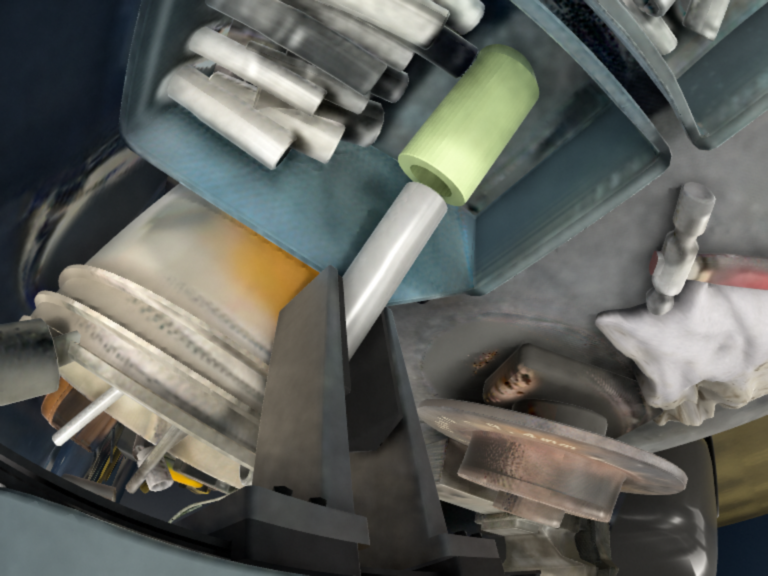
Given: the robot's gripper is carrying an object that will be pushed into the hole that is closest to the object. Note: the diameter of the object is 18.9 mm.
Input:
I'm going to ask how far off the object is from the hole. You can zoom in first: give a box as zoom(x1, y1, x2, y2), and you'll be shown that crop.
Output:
zoom(300, 130, 510, 340)
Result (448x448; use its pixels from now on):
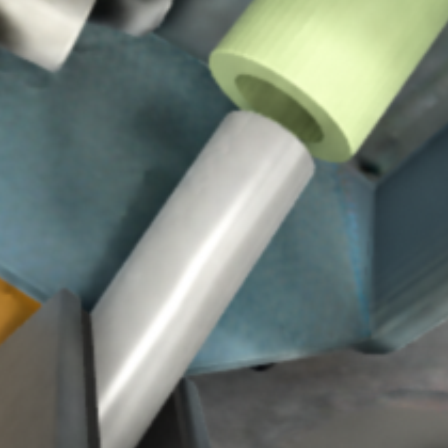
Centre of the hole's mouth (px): (278, 109)
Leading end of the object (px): (272, 141)
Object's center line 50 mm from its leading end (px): (119, 370)
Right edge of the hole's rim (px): (322, 140)
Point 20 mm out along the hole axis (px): (216, 193)
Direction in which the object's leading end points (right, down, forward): [0.54, -0.83, 0.13]
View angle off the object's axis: 67.8°
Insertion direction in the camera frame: [0.58, -0.81, 0.03]
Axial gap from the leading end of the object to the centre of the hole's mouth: 6.3 mm
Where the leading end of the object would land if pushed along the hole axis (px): (291, 114)
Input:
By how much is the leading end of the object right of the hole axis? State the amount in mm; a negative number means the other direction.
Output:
2.5
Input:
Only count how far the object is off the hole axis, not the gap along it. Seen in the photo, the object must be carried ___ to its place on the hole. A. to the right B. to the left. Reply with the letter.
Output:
B
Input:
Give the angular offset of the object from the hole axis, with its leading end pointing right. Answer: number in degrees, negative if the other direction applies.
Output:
-2.1
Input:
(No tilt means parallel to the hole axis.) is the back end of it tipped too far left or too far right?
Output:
right
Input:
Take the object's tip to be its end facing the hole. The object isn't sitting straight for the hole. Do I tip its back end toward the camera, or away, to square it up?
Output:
Away
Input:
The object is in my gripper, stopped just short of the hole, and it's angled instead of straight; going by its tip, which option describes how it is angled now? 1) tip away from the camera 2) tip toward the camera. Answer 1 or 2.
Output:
1
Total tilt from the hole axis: 6.5°
